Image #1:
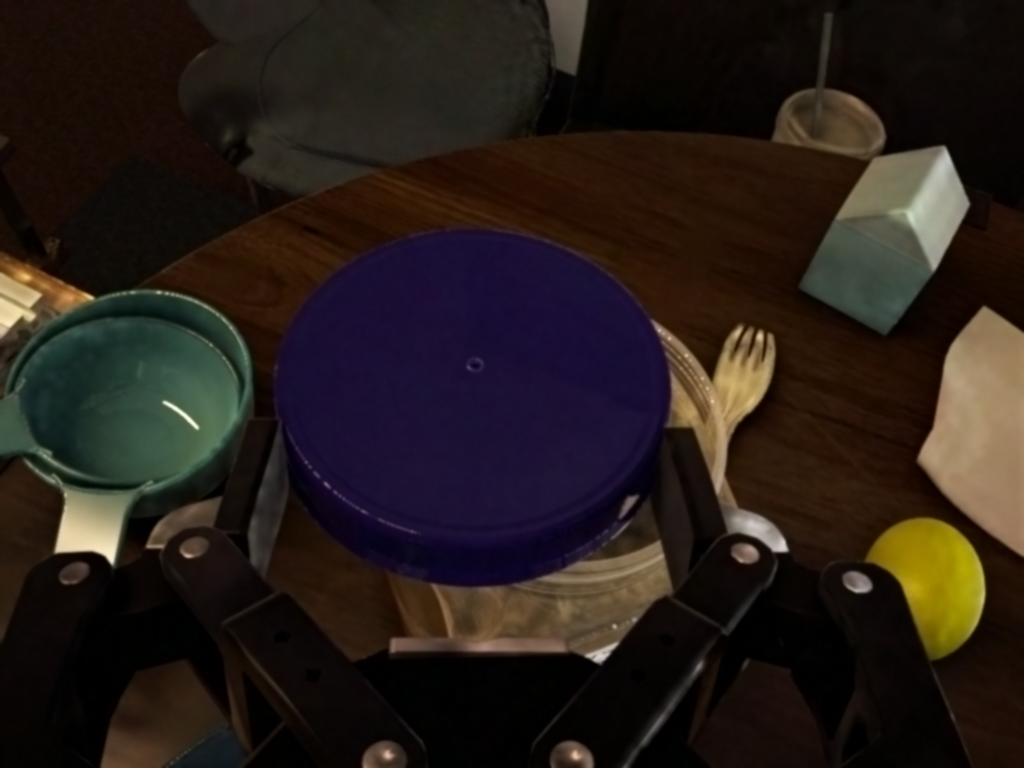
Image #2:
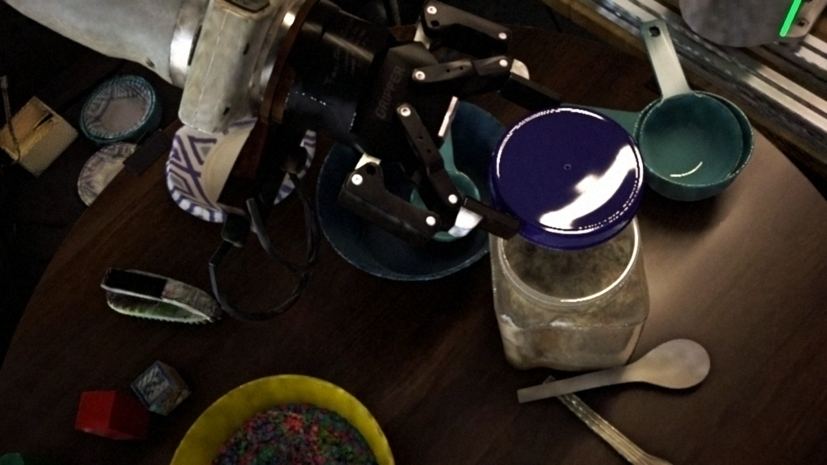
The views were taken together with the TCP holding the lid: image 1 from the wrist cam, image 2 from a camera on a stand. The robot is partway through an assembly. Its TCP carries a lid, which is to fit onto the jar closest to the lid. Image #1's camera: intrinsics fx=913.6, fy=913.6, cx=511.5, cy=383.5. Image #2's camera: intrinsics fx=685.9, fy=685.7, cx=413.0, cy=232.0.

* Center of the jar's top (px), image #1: [568, 418]
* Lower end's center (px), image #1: [474, 406]
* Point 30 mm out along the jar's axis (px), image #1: [585, 358]
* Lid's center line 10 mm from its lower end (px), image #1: [474, 382]
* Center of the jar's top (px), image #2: [567, 236]
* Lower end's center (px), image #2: [564, 181]
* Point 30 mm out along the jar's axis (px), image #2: [568, 215]
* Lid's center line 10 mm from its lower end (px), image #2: [566, 173]
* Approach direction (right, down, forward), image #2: [0.18, 0.42, 0.89]
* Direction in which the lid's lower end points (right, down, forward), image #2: [0.09, 0.42, 0.90]
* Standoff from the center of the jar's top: 21.1 mm
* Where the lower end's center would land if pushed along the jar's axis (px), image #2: [563, 196]
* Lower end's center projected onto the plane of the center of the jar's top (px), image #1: [470, 446]
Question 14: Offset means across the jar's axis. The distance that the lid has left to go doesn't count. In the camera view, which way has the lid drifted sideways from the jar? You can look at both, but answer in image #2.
To the left
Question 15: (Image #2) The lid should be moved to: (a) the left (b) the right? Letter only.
b
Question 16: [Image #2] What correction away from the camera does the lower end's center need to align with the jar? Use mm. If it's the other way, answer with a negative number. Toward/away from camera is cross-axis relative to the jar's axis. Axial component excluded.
-27.9
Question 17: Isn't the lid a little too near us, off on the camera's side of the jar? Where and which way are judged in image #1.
Yes
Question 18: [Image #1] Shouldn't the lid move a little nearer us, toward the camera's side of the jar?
No
